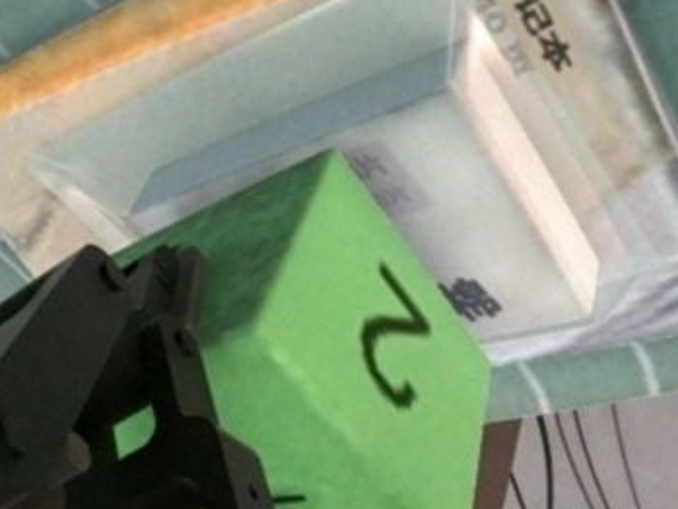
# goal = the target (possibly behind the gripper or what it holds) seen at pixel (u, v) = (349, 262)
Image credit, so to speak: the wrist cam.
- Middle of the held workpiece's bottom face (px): (293, 308)
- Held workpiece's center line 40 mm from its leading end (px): (249, 420)
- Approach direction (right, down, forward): [0.28, -0.76, 0.59]
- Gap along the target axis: 15.0 mm
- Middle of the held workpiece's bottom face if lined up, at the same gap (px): (332, 307)
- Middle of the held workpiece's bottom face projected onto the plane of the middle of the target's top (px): (311, 264)

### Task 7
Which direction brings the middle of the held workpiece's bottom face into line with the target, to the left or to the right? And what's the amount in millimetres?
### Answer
Right, 8.7 mm

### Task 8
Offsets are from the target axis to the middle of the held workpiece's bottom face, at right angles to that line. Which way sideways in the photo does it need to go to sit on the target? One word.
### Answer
right

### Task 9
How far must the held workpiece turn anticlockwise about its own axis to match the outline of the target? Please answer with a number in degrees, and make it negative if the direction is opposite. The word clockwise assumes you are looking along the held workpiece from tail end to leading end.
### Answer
1

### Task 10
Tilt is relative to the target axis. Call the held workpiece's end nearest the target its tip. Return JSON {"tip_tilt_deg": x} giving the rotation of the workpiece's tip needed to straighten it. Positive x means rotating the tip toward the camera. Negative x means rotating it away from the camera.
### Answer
{"tip_tilt_deg": 14}

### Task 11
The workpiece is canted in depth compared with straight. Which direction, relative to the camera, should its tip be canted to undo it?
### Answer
Toward the camera

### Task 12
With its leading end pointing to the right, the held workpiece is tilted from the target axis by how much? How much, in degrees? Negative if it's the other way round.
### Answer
-1

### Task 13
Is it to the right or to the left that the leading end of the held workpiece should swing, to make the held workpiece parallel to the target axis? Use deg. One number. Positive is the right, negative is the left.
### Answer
1

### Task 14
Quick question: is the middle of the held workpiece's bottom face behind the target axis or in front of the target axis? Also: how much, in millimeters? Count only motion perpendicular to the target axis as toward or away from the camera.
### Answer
Behind, 6.1 mm

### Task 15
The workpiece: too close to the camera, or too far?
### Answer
Too far
